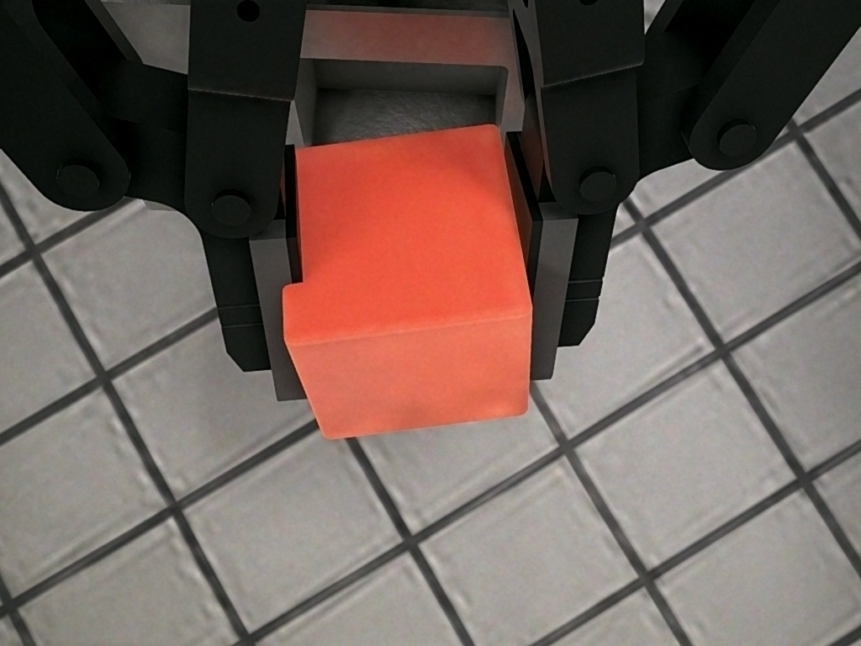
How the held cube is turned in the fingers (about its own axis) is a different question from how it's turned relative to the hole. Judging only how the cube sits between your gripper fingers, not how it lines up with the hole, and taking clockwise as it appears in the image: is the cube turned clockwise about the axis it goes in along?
No
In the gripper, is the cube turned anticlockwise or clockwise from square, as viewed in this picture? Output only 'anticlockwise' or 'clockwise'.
anticlockwise
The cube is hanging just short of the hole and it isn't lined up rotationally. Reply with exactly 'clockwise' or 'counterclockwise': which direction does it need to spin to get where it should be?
clockwise
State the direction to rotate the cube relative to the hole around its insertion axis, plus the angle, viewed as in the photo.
clockwise, 4°
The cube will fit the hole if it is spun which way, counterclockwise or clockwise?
clockwise
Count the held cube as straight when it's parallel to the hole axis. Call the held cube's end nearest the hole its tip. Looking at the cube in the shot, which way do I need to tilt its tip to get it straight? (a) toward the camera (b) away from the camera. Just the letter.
a
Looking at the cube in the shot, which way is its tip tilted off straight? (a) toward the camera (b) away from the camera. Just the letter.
b
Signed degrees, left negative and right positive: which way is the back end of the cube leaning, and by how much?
+8°
